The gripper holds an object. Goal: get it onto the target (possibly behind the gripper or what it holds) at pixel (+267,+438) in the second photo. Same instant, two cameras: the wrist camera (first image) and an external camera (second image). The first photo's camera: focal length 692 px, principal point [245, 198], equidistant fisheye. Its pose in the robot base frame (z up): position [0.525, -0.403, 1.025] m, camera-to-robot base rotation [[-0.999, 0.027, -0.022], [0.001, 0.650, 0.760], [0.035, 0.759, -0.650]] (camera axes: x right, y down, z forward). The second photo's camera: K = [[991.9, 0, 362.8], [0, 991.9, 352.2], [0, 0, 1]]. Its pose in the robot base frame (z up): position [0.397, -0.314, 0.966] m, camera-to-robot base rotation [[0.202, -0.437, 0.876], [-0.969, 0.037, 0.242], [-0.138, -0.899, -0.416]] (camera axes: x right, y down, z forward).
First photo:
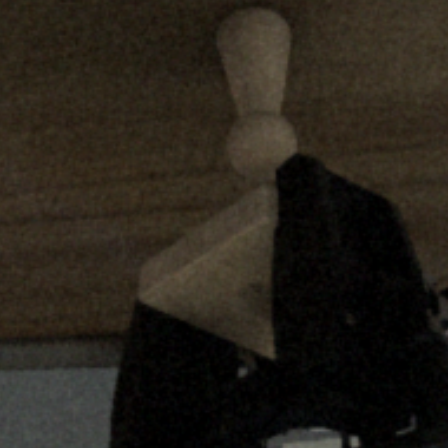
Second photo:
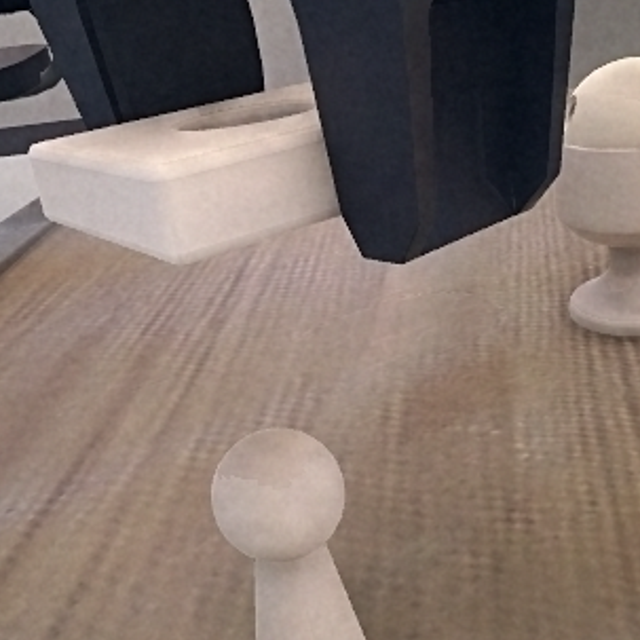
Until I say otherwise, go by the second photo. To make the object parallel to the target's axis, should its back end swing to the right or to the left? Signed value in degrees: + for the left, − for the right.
0

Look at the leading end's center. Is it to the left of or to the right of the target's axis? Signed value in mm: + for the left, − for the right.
-6.1

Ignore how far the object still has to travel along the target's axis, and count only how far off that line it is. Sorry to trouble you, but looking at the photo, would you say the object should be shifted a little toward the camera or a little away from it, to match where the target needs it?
away

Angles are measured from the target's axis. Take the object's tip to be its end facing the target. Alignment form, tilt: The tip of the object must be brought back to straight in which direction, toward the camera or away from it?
The tip must be brought back 4° away from the camera.
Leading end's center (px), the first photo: [272, 265]
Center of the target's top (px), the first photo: [263, 170]
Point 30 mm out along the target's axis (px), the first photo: [270, 259]
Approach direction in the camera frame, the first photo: [-0.03, -0.76, 0.65]
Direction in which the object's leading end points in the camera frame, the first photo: [0.02, -0.77, 0.63]
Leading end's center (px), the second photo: [265, 195]
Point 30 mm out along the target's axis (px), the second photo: [227, 245]
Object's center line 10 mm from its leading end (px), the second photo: [250, 117]
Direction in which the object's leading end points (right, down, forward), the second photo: [0.15, 0.92, 0.36]
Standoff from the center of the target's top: 36.4 mm
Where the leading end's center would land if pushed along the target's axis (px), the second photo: [310, 438]
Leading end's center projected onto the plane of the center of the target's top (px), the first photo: [264, 153]
